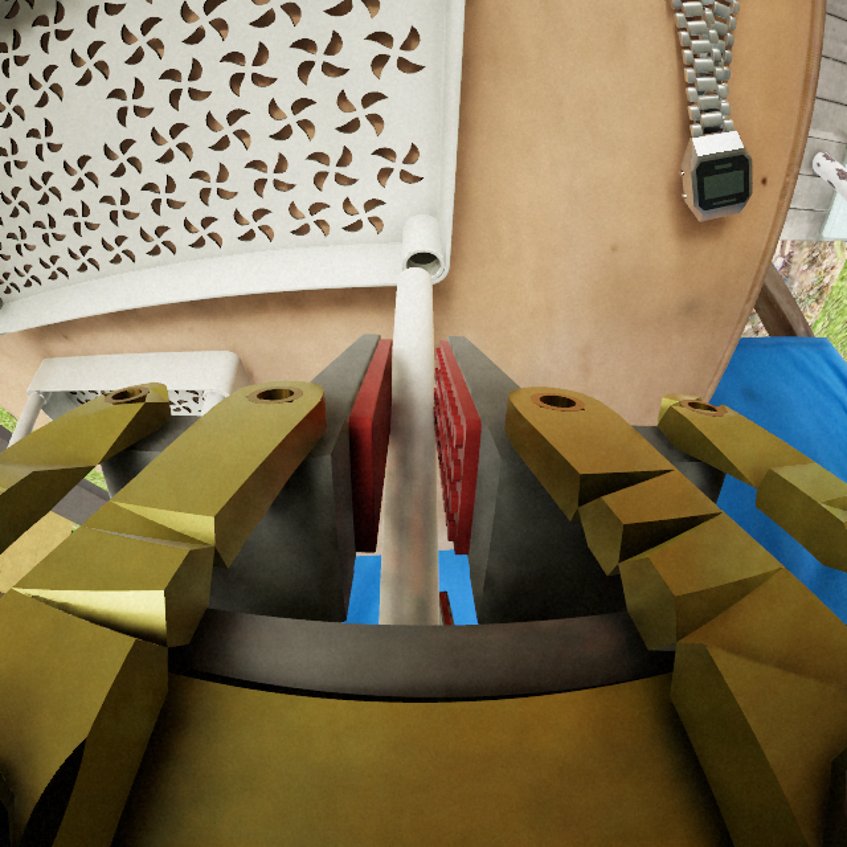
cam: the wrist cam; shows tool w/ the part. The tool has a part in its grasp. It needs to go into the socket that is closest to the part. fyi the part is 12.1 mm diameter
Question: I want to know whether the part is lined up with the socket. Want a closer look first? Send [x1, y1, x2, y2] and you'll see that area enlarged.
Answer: [330, 200, 490, 360]
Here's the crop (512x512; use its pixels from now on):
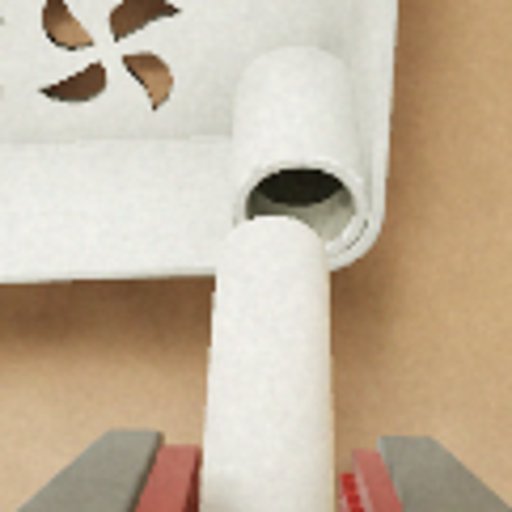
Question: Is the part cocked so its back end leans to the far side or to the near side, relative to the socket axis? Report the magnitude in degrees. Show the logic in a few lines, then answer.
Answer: Leading end at (272, 259)
30 mm back along its center line: (268, 439)
If it were straight, that would be at (274, 458)
The difference has a component of 17.7 px to the near side
At about 6.98 px/mm, that's 17.7 / 6.98 = 2.5 mm
Its back end leans asin(2.5 / 30) = 5° that way, so its leading end points to the far side
Answer: near side, 5°
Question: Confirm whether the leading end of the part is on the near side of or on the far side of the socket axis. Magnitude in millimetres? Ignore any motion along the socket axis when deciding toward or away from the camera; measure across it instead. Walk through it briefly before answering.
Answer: Leading end at (272, 259), socket at (300, 211)
Gap along the axis ≈ 8.5 mm
Pushed straight in, it lands at (272, 213)
Its miss has a component of 1.5 px to the far side
Scale that way ≈ 6.71 px/mm
Offset = 1.5 / 6.71 = 0.2 mm
Answer: far side, 0.2 mm
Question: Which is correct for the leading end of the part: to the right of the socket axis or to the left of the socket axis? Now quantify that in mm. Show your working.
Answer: Leading end at (272, 259), socket at (300, 211)
Gap along the axis ≈ 8.5 mm
Pushed straight in, it lands at (272, 213)
Its miss has a component of 28.2 px left
Scale that way ≈ 8.69 px/mm
Offset = 28.2 / 8.69 = 3.2 mm
Answer: left, 3.2 mm
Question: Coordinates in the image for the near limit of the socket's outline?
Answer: (300, 168)
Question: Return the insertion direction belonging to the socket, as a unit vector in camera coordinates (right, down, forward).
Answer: [-0.02, -0.86, 0.52]
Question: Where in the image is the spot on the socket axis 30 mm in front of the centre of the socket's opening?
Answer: (306, 393)
